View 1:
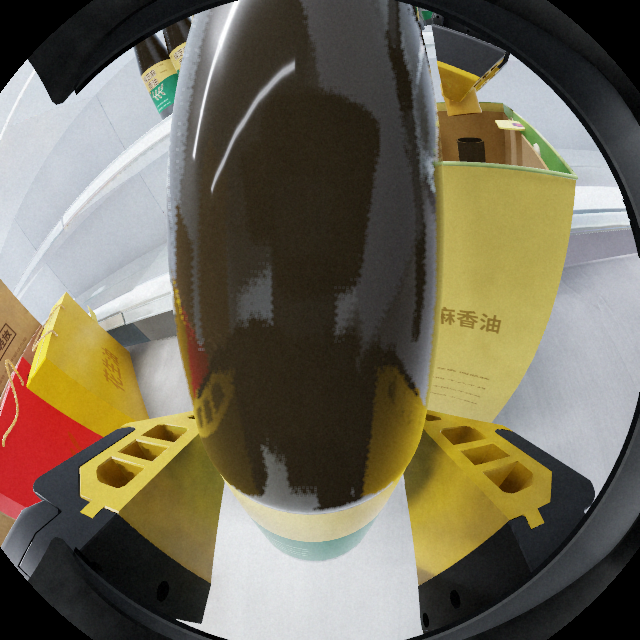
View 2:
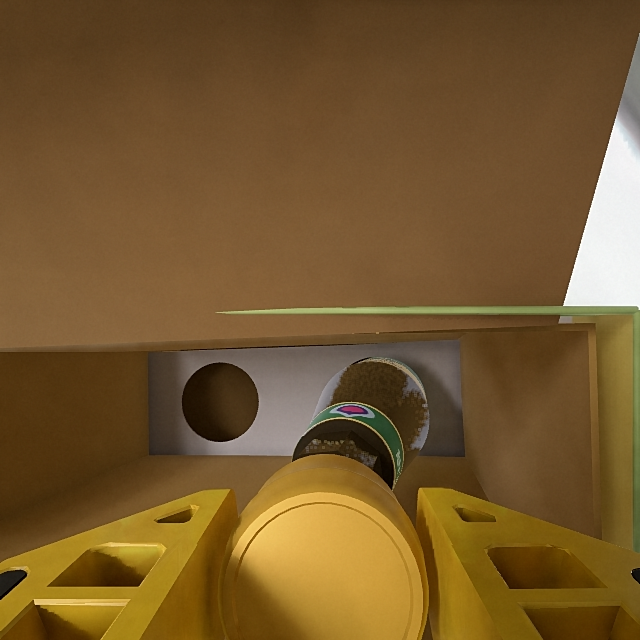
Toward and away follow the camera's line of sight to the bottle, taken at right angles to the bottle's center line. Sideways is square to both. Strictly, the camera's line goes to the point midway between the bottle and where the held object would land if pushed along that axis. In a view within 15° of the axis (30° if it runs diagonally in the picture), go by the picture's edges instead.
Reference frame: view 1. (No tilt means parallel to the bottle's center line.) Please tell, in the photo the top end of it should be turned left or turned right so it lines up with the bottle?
right
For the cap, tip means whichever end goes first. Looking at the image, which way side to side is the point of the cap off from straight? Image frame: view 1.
Right
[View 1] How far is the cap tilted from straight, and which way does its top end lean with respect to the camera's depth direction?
9.9 degrees, top end away from the camera
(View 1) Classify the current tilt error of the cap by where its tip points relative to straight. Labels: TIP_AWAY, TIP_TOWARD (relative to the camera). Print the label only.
TIP_TOWARD
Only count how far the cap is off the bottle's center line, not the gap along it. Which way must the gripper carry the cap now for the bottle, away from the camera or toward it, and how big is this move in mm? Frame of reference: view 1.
Toward the camera, 5.1 mm.
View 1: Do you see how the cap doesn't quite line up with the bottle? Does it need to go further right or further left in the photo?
It needs to go further right.
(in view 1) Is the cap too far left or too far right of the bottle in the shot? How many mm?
Left, 1.2 mm
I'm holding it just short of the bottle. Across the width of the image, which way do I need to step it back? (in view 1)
To the right.
